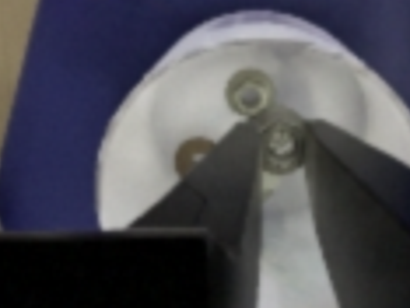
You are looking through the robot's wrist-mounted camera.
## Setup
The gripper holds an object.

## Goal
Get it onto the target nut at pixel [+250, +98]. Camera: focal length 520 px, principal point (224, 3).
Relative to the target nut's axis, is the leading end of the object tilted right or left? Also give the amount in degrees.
Can't tell exactly from this view: somewhere between 9.0° left and 32.0° right. A closer look or another angle would help.
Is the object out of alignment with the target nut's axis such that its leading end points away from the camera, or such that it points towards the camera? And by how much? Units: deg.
Can't tell exactly from this view: somewhere between 3.0° away and 45.0° away. I'd look again from closer, or from another side.
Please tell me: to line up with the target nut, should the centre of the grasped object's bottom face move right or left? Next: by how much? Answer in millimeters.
left, 5.9 mm
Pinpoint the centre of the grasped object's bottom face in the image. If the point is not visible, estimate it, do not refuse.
(278, 140)
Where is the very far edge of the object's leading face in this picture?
(282, 174)
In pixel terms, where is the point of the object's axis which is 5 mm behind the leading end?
(281, 144)
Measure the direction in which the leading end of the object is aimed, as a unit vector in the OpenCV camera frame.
[0.01, 0.09, 1.00]
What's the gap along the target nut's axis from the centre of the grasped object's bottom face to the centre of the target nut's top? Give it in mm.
Can't tell exactly from this far: roughly 18 to 33 mm. A closer look would settle it.
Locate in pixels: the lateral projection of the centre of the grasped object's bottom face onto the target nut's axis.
(251, 144)
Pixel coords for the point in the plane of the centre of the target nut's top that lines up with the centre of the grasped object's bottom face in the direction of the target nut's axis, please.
(272, 94)
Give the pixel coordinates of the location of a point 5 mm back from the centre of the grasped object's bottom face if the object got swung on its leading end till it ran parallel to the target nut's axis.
(280, 150)
